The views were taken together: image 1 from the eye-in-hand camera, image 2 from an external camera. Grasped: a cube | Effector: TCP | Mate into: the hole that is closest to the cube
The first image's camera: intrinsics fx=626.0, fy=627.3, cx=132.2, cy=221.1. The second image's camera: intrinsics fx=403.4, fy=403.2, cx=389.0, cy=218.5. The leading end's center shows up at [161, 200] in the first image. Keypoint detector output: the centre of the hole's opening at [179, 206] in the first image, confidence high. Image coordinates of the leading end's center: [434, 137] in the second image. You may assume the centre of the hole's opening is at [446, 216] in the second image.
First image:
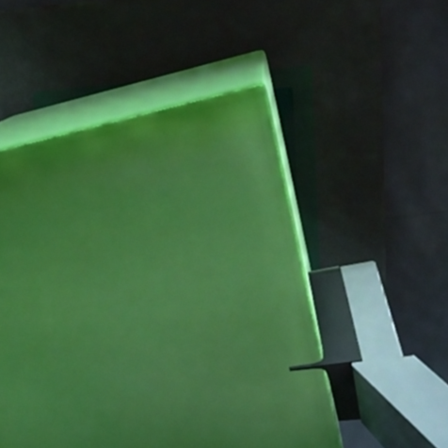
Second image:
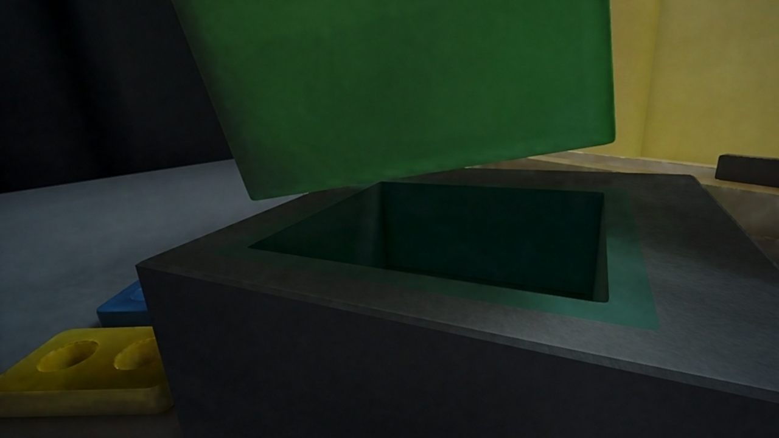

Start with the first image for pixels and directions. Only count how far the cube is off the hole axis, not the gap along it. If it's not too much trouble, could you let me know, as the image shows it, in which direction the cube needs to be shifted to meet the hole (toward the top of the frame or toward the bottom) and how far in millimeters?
Toward the bottom of the frame, 4.0 mm
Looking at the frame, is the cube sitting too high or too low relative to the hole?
Too high
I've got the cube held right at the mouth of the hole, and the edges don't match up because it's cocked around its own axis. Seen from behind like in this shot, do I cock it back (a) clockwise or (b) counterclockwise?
a
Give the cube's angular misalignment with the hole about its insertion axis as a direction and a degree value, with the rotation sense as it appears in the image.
anticlockwise 9 deg
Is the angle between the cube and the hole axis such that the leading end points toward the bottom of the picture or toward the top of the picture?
up
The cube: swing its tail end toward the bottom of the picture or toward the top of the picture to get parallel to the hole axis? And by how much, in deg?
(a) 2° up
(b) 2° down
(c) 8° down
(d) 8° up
d
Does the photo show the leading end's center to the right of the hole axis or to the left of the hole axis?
left
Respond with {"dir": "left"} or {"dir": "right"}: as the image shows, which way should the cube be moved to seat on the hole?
{"dir": "right"}
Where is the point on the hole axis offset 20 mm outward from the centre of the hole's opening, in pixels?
[179, 220]
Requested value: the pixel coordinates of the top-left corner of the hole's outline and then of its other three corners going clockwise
[52, 108], [292, 85], [302, 302], [75, 317]
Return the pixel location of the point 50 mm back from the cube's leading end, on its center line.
[113, 292]
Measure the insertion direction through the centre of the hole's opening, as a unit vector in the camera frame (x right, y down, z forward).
[0.07, -0.18, 0.98]
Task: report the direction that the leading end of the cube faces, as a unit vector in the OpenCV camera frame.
[0.19, -0.32, 0.93]
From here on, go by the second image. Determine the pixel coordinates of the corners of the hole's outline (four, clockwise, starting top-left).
[245, 247], [380, 181], [604, 192], [609, 304]
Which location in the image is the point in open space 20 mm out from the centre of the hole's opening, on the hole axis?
[444, 120]
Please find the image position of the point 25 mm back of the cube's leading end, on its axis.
[408, 10]
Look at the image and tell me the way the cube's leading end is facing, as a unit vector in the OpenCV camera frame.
[0.24, 0.90, 0.35]
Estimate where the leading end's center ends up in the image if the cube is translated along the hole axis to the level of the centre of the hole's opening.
[436, 209]
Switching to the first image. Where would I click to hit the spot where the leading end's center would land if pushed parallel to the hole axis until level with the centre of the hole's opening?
[162, 191]
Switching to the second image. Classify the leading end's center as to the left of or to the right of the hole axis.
left
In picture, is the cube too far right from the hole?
No
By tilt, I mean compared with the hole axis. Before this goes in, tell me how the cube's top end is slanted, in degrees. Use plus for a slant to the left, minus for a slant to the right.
+10°
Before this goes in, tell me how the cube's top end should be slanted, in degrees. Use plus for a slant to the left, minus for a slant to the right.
-10°
